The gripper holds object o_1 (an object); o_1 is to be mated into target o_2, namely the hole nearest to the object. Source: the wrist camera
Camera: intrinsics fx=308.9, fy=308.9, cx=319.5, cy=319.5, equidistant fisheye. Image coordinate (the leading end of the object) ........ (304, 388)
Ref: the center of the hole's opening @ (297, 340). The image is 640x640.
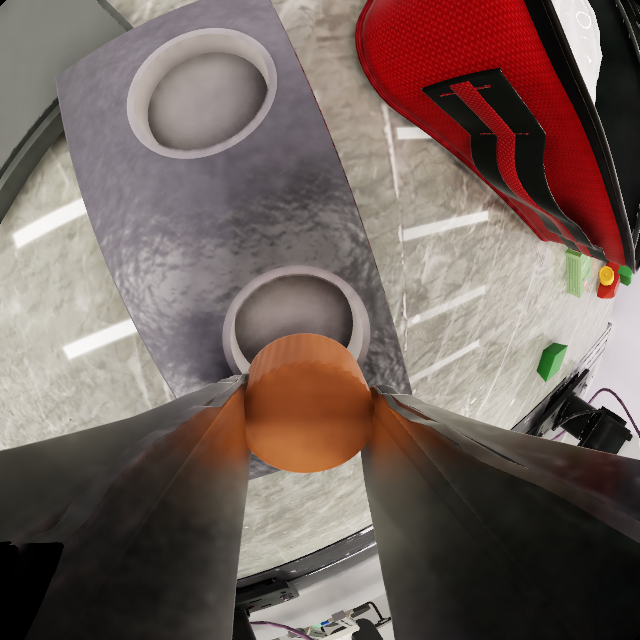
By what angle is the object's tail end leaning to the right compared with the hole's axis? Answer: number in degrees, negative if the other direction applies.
-3.3

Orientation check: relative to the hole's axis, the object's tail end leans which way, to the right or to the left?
left

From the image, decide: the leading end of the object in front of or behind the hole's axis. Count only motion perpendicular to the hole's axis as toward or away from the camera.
behind

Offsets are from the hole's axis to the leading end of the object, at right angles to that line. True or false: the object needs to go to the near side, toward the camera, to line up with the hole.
True

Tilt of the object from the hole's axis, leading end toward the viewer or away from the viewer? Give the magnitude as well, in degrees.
1.2 degrees away

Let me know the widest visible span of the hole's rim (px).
133

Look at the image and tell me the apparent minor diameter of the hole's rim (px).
124

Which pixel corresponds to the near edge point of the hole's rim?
(283, 275)

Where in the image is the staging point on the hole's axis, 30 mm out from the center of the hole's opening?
(317, 415)

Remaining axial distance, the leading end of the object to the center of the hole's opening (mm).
2 mm

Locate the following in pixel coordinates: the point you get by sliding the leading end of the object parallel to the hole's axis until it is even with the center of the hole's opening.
(303, 384)
